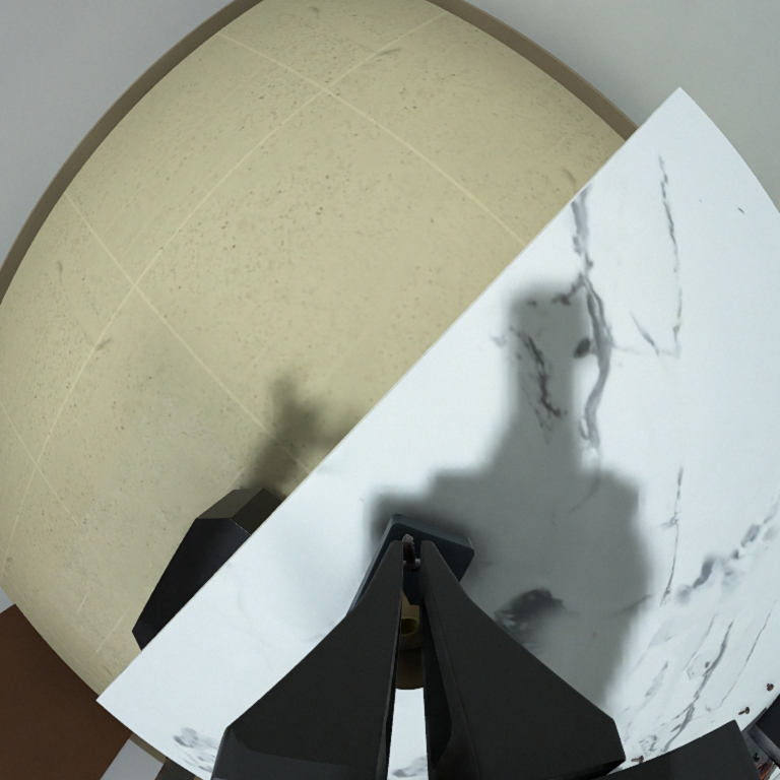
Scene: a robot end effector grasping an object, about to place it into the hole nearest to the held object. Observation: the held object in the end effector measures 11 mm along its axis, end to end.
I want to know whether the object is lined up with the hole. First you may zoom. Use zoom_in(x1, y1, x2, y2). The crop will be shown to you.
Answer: zoom_in(350, 530, 490, 670)
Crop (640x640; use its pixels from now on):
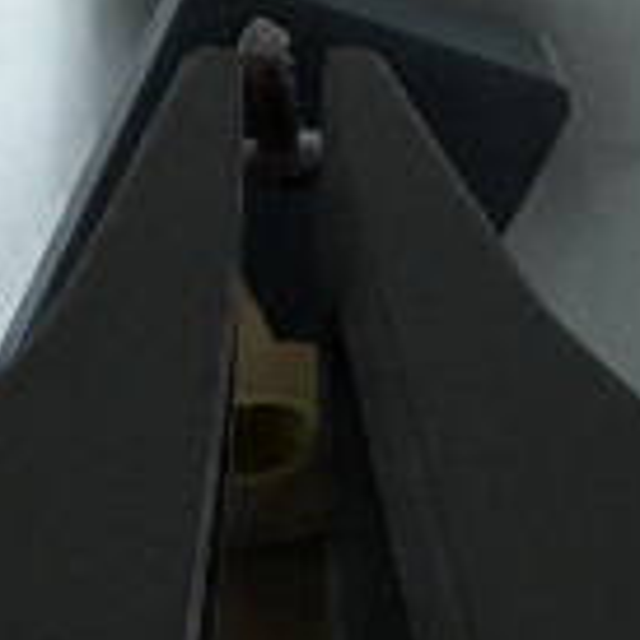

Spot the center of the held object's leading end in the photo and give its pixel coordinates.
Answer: [284, 182]

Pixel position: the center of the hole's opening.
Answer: [249, 437]

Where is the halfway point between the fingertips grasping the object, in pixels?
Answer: [280, 117]

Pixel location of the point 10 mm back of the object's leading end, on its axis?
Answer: [263, 39]

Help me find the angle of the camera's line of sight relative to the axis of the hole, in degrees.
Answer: 52

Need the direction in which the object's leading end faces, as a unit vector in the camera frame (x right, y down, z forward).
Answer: [0.14, 0.99, -0.04]

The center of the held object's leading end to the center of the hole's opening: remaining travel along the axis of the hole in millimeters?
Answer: 17.3 mm

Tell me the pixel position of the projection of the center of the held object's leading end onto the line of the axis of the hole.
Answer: [217, 224]

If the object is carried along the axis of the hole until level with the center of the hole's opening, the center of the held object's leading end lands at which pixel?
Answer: [312, 392]

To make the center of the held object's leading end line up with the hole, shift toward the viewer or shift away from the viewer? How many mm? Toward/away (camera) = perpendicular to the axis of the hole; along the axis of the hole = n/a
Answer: 4.1 mm toward

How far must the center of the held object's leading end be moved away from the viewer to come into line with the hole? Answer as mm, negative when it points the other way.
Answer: -4.1

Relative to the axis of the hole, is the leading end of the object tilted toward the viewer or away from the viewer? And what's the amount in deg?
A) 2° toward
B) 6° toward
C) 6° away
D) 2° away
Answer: B

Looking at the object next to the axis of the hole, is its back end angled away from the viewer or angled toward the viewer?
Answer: Away

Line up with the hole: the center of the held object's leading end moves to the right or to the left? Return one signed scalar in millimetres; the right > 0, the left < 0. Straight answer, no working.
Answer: -4.4

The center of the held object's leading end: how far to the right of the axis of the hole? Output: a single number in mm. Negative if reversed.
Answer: 4.4
